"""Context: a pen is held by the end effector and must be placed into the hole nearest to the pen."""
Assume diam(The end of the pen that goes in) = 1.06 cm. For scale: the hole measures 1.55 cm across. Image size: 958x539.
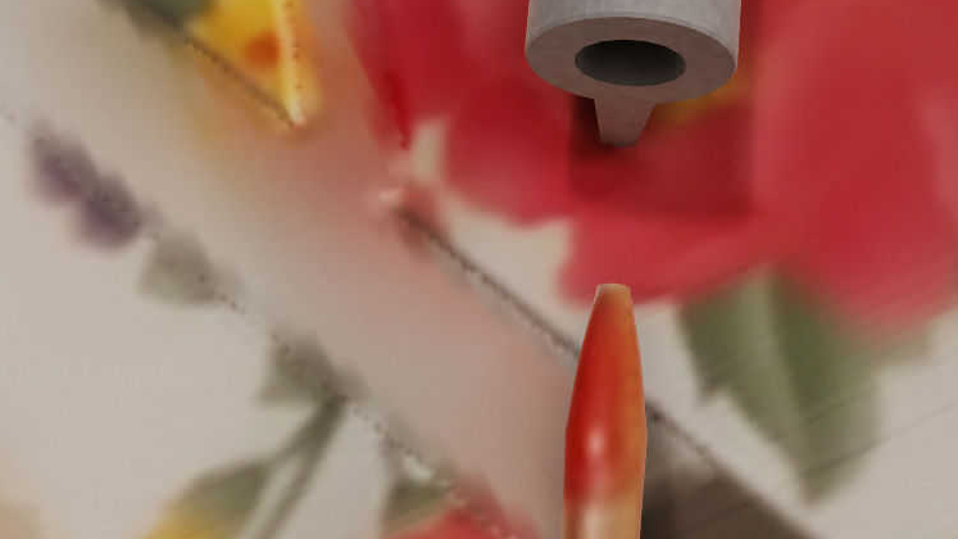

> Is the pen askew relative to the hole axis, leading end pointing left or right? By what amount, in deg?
Left, 1 degree
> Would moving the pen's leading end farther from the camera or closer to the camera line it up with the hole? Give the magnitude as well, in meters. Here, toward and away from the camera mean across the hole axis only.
Farther, 0.0027 m
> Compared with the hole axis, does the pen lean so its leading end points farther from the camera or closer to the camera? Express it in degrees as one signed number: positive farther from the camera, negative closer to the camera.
2
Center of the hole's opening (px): (630, 64)
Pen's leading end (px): (613, 287)
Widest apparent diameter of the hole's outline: 112 px
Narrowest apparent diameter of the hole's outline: 46 px
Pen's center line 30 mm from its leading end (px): (601, 515)
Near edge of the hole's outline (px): (632, 39)
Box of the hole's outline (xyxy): [574, 39, 686, 86]
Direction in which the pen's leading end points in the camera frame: [0.06, -0.97, 0.23]
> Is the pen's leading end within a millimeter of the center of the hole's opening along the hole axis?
No
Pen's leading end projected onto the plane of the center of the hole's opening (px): (630, 56)
